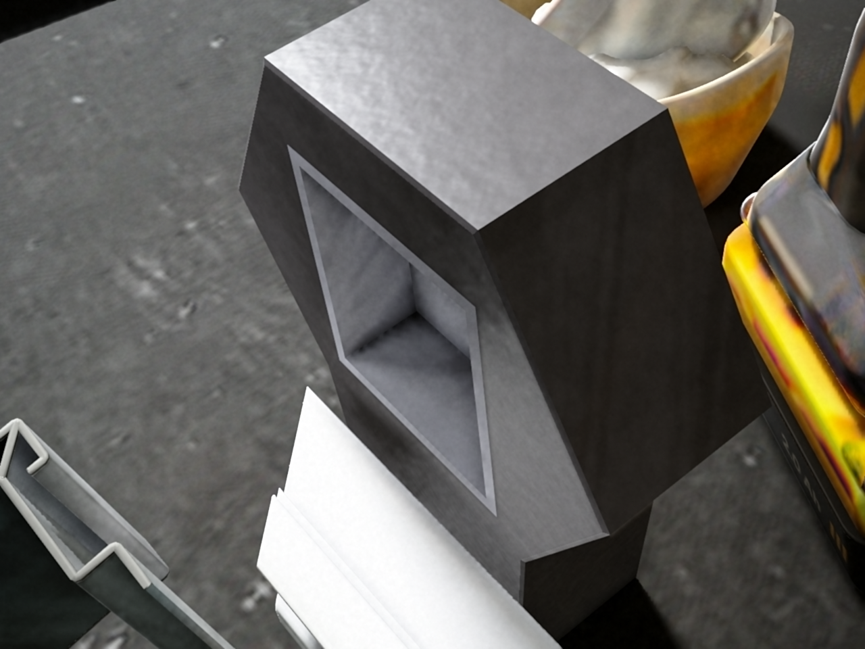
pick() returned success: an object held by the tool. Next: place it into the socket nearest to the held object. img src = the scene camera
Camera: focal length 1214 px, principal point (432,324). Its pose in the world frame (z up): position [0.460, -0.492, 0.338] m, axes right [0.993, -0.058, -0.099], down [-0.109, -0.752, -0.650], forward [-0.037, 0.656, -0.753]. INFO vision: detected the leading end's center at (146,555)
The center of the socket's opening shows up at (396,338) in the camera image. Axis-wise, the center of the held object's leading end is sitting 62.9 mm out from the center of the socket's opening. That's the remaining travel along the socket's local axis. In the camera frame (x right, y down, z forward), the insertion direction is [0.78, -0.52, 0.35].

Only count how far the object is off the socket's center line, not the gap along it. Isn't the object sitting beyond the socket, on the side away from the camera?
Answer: Yes
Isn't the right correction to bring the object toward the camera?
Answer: Yes
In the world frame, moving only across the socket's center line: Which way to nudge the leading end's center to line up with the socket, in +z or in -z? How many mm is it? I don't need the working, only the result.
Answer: 19 mm +z
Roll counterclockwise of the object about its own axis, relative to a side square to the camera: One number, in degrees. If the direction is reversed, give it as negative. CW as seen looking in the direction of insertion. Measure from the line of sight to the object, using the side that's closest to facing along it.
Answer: 34
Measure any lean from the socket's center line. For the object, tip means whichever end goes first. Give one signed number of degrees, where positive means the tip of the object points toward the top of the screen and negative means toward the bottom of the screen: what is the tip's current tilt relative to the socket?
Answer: 7
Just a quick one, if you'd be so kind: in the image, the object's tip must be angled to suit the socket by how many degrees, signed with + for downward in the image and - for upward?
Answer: +7°
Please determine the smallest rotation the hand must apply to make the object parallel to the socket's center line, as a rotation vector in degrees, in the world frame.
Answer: [-6, 8, -2]
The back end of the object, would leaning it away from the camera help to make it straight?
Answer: No
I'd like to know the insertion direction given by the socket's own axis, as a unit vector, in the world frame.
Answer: [0.82, 0.57, 0.00]
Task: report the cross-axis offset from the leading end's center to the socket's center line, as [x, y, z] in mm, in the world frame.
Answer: [1.9, -2.7, 18.5]
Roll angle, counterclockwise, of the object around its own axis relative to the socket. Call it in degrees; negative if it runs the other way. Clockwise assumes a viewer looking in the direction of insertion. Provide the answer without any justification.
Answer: -1
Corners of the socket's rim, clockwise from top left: (299,165), (465,310), (486,498), (344,358)
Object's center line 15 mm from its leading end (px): (86,608)
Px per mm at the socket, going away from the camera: 1.6
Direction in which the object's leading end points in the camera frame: [0.73, -0.64, 0.23]
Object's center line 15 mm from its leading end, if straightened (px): (79,600)
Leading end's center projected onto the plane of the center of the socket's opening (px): (397,384)
